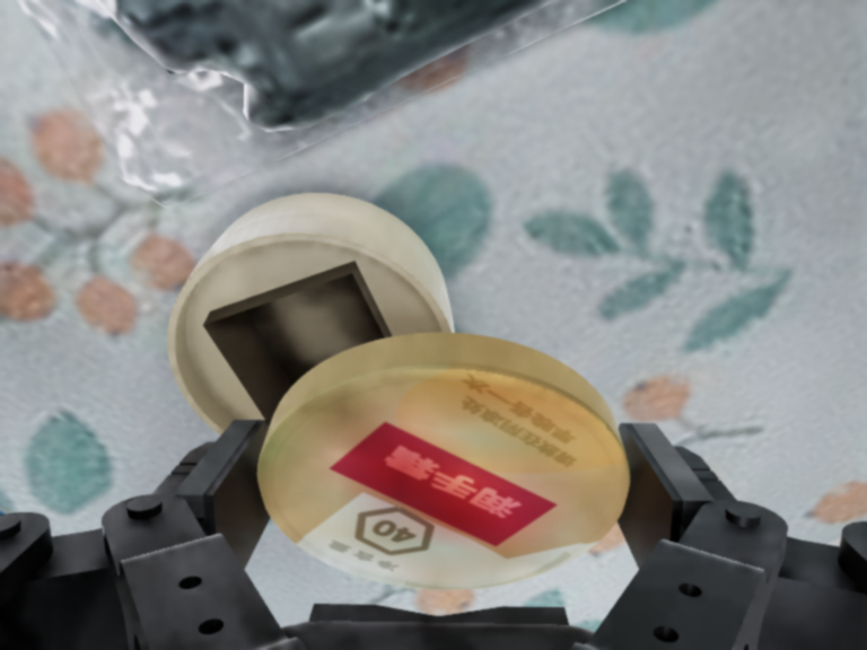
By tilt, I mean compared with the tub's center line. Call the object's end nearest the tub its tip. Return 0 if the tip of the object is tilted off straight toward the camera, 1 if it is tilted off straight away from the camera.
0
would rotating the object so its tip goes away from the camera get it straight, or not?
yes
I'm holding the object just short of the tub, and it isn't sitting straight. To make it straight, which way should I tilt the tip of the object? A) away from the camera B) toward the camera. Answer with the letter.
A
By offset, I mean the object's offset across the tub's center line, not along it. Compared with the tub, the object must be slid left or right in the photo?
Left
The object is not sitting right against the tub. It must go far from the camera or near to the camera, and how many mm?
Near to the camera, by 3.5 mm.
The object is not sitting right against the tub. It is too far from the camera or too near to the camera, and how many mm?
Too far from the camera, by 3.5 mm.
